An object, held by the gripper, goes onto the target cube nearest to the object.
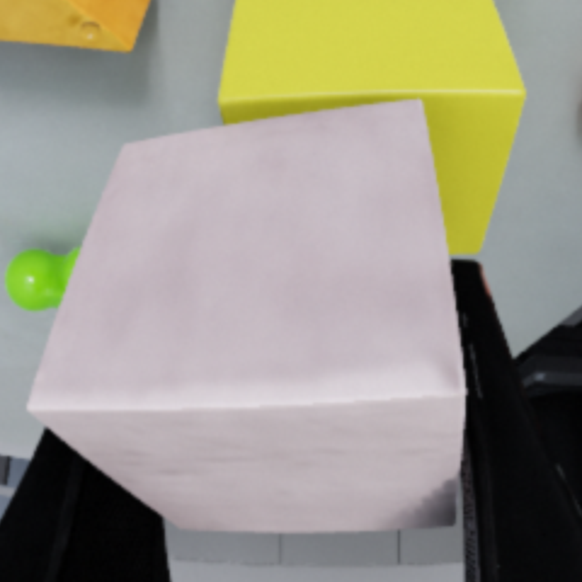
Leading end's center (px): (296, 226)
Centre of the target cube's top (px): (372, 190)
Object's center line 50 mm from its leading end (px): (280, 436)
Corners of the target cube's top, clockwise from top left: (214, 100), (530, 92), (480, 256), (259, 262)
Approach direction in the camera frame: [0.01, -0.87, 0.49]
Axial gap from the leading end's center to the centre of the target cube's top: 7.7 mm
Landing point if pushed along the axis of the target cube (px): (297, 198)
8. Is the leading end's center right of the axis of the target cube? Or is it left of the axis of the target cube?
Left
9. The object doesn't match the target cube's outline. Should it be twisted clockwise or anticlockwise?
clockwise
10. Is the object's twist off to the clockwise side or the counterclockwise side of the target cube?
counterclockwise
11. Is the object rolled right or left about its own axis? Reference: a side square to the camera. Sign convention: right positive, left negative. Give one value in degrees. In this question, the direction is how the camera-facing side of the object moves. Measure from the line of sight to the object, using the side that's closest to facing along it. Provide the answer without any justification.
-16
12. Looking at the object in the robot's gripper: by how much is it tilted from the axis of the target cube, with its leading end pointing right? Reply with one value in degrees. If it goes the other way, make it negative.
1
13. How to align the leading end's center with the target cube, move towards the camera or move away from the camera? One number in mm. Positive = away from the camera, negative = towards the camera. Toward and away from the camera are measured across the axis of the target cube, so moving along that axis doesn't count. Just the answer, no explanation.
-2.7
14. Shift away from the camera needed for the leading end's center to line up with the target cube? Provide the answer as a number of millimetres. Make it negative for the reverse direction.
-2.7
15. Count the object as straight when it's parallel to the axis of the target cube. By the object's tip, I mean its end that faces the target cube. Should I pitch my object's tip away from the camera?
No.
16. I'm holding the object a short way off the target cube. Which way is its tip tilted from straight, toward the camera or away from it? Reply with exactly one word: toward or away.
away
